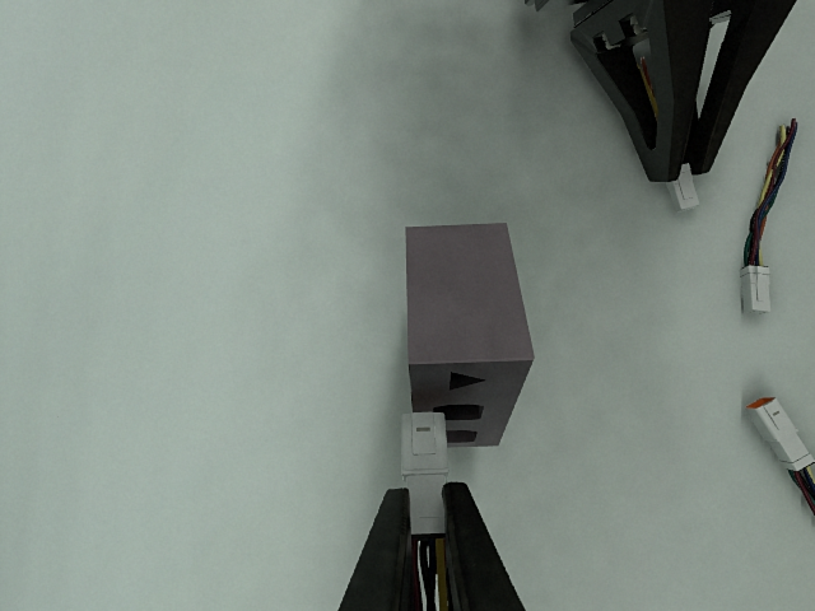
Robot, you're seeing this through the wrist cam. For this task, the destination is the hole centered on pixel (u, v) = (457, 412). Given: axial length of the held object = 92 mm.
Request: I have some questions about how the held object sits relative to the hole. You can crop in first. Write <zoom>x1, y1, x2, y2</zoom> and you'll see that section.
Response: <zoom>260, 271, 600, 611</zoom>
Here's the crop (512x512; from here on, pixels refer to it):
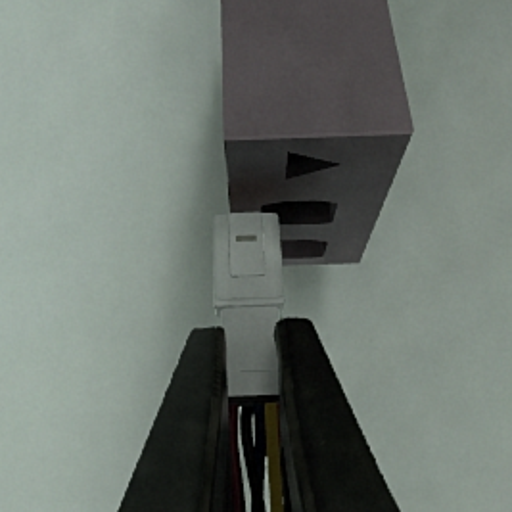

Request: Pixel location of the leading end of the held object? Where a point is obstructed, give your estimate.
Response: (245, 220)

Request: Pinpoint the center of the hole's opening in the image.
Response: (298, 213)

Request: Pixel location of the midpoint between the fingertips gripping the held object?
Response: (251, 348)

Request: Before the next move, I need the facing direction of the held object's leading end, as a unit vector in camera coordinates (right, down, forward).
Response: [-0.03, -0.83, 0.56]

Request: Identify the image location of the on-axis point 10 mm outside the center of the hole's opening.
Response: (303, 268)

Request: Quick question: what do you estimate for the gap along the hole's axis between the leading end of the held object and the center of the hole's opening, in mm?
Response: 4.9 mm

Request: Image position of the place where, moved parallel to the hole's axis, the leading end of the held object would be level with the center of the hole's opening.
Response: (244, 192)

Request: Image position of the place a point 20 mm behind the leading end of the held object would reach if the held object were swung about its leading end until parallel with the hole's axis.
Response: (250, 351)

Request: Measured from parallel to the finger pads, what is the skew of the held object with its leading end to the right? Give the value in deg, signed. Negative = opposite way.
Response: 0

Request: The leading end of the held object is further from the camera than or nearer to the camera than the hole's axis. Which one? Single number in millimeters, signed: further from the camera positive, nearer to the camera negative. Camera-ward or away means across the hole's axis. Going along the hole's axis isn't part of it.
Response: -10.5

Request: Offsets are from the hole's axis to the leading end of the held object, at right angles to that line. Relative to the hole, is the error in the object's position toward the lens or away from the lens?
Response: Toward the lens
